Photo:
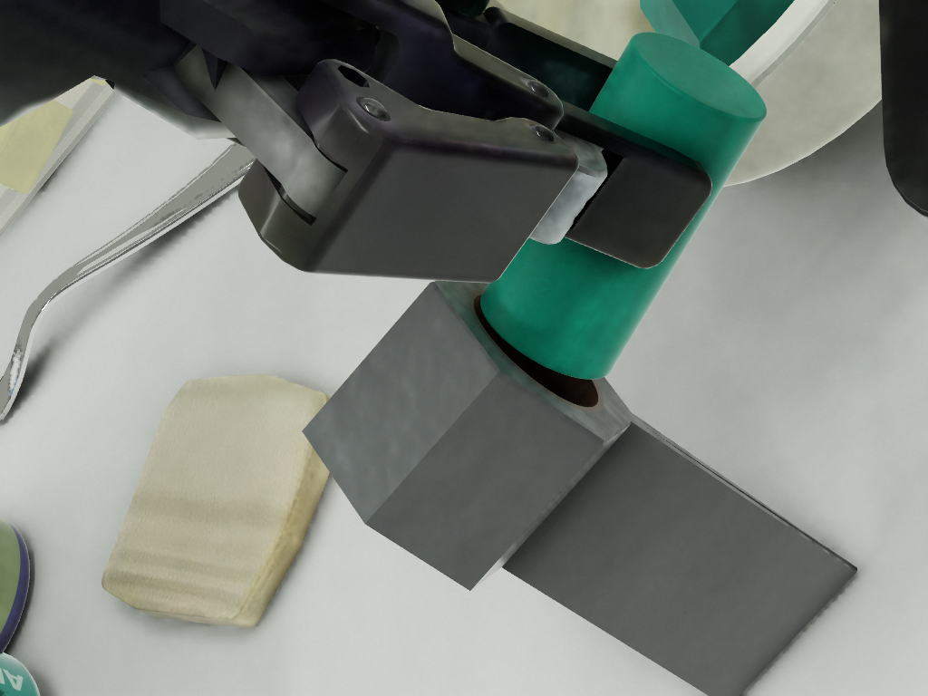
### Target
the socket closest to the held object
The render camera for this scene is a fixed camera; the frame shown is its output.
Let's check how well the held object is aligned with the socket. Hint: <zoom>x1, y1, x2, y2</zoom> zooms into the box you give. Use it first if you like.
<zoom>368, 0, 928, 560</zoom>
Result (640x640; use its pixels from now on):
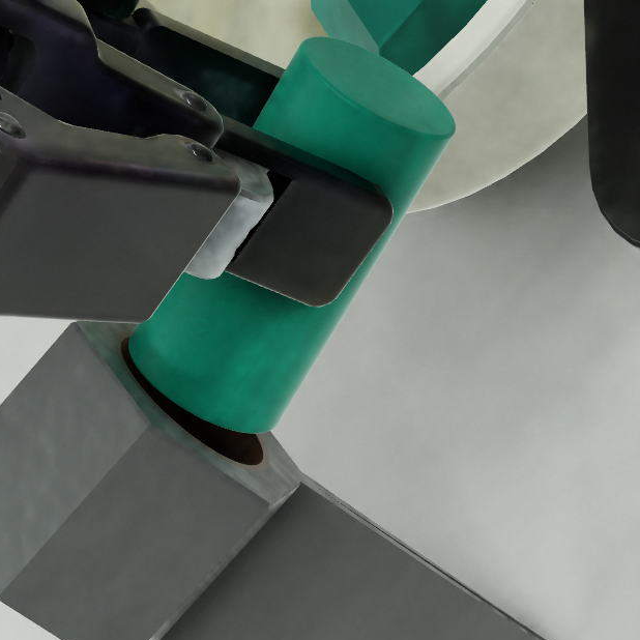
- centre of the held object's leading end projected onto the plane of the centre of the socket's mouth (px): [189, 397]
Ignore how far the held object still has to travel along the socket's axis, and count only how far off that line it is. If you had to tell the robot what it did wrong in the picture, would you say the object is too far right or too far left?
I'd say it's too far left.
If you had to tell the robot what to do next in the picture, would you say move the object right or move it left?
I'd say move it right.
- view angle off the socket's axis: 73.3 deg
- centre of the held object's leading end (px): [203, 382]
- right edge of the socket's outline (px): [261, 461]
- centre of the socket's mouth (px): [192, 400]
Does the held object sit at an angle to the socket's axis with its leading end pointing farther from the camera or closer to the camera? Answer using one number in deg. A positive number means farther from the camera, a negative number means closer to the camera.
7.0
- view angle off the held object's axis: 67.1 deg
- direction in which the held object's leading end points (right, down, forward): [-0.46, 0.79, 0.40]
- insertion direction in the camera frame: [-0.63, 0.72, 0.30]
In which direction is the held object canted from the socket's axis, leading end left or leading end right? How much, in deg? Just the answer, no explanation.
9.9 deg right
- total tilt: 12.0 deg
